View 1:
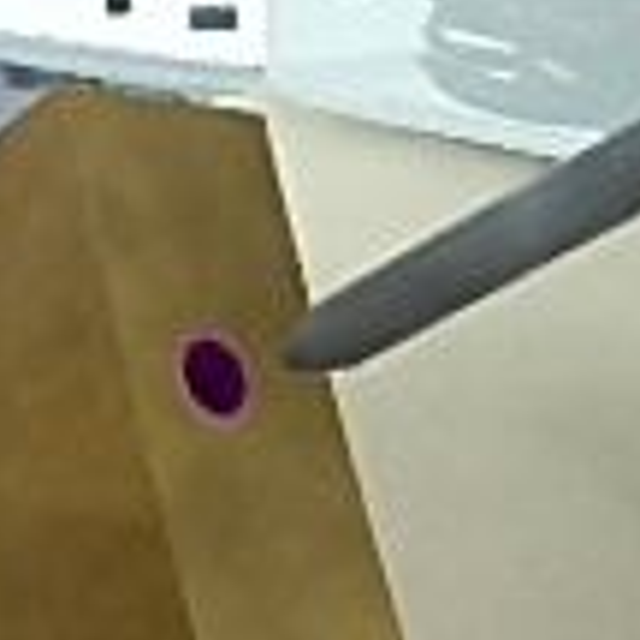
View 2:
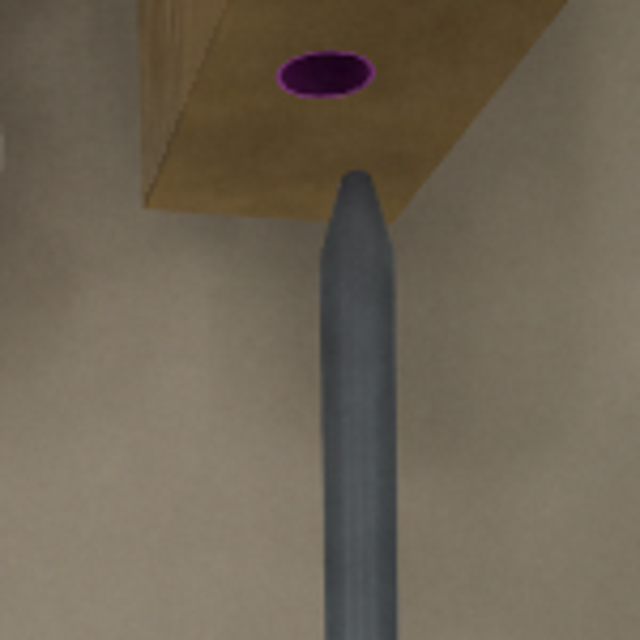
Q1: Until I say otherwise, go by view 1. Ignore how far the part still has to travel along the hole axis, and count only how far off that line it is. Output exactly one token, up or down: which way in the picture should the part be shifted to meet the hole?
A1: up
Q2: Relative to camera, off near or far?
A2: Far
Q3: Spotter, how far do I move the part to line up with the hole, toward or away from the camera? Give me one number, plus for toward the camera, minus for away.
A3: +2.2 mm
